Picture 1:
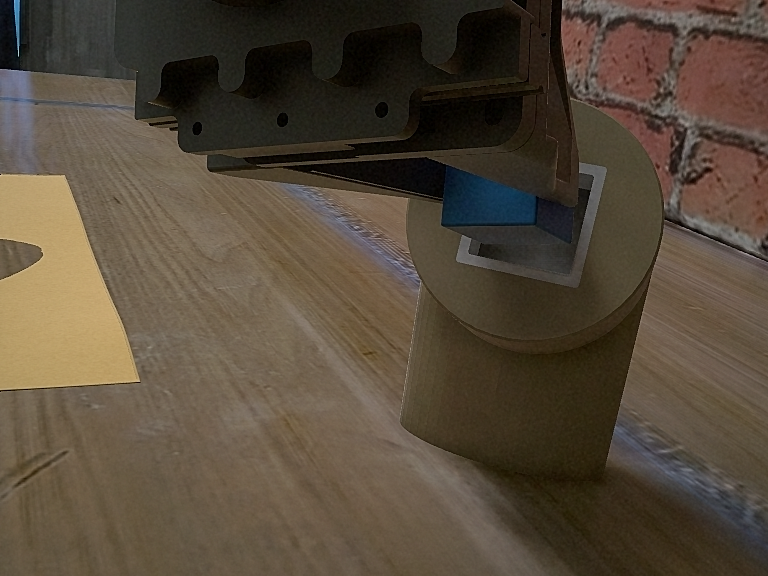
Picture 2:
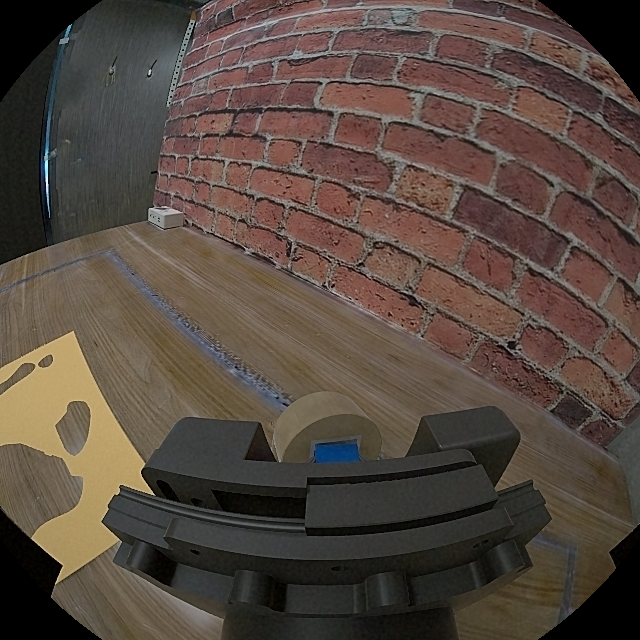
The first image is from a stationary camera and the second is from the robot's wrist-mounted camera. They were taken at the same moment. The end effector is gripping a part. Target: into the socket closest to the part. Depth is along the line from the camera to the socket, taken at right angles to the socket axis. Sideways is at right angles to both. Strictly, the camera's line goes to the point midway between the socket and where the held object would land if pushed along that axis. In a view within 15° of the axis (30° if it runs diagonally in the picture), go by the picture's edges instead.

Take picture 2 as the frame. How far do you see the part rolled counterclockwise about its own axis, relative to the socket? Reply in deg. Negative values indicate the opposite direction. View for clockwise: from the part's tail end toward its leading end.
8.6
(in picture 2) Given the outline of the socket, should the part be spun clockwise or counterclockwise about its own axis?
clockwise
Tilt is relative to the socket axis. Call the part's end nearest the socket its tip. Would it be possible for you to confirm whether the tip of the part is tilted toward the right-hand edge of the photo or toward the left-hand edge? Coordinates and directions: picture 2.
It is tilted toward the right-hand edge.
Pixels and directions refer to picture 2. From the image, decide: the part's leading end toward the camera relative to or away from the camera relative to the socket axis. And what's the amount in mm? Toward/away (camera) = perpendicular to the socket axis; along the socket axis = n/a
3 mm toward
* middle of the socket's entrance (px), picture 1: (530, 215)
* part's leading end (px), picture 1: (530, 197)
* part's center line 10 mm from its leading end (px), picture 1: (515, 189)
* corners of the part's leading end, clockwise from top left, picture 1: (491, 154), (579, 149), (572, 244), (483, 244)
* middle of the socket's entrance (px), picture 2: (334, 458)
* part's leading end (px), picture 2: (336, 458)
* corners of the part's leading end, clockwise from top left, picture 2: (315, 444), (357, 442), (356, 470), (317, 472)
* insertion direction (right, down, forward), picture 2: [-0.29, -0.17, 0.94]
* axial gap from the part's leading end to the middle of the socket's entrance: 5 mm
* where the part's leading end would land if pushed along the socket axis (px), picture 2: (334, 454)
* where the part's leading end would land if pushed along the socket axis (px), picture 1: (531, 202)
